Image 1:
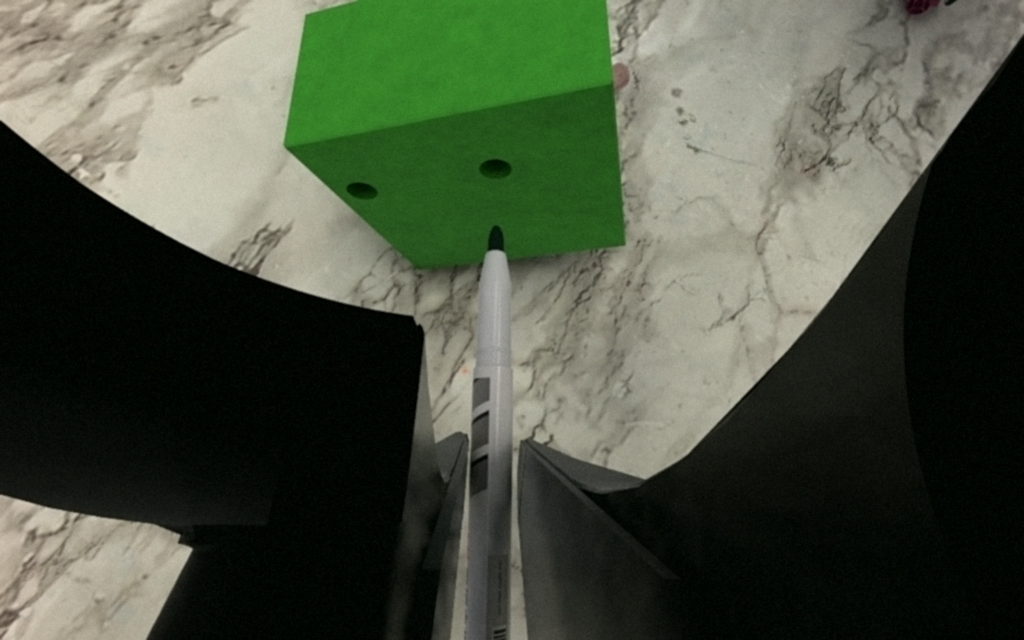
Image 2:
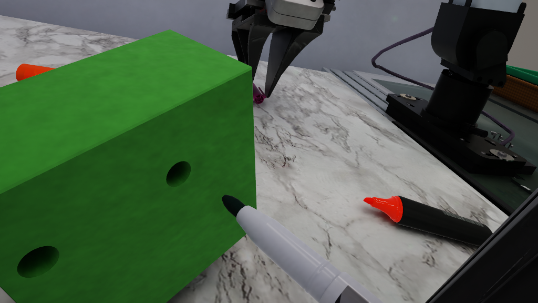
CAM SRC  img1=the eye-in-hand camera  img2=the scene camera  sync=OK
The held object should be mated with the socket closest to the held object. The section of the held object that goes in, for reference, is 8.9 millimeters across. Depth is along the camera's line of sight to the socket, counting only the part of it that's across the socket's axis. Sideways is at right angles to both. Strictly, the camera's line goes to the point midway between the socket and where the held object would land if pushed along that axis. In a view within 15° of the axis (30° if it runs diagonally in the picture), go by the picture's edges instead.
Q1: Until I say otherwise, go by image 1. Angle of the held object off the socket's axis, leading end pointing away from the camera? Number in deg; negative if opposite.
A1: -2

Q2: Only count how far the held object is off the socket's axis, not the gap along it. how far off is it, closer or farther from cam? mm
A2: closer, 4.0 mm

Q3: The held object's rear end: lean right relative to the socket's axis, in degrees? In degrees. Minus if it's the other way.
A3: -1

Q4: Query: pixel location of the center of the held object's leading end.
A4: (496, 225)

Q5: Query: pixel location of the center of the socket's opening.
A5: (495, 169)

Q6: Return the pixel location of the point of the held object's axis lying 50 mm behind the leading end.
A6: (492, 407)

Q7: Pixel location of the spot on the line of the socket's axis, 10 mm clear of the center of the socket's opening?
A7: (495, 198)

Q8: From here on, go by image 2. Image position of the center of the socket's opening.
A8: (178, 174)

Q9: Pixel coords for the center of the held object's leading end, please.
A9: (223, 196)

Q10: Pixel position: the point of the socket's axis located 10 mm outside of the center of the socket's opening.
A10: (197, 189)

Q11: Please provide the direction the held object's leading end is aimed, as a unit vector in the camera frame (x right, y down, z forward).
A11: [-0.71, -0.49, 0.50]

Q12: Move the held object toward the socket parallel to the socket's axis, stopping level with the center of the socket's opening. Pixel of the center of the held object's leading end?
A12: (180, 163)

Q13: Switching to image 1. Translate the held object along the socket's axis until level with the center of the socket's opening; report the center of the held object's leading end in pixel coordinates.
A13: (496, 161)

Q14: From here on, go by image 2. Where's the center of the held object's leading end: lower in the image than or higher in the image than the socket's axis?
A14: Higher

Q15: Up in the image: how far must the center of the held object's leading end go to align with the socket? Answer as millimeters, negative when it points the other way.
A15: -3.0
